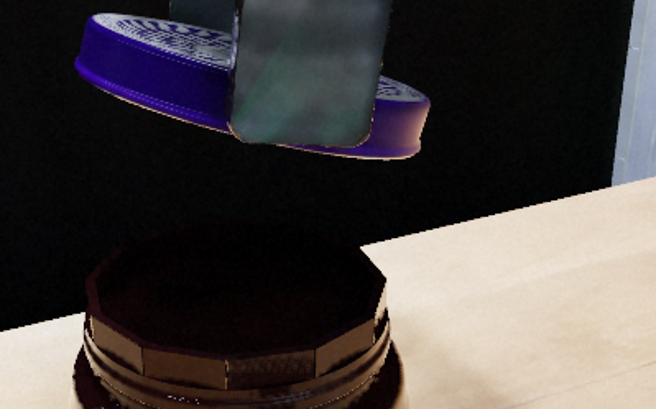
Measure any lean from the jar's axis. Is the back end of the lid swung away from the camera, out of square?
Yes
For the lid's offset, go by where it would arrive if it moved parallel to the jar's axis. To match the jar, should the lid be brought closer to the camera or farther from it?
Closer
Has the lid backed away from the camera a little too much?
Yes
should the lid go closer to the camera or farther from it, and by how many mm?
closer to the camera, 7 mm
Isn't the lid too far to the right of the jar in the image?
Yes
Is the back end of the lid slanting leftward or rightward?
It slants rightward.
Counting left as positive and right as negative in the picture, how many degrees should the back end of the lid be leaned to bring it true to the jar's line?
16°
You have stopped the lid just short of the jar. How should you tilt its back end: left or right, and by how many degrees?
Left, 16°
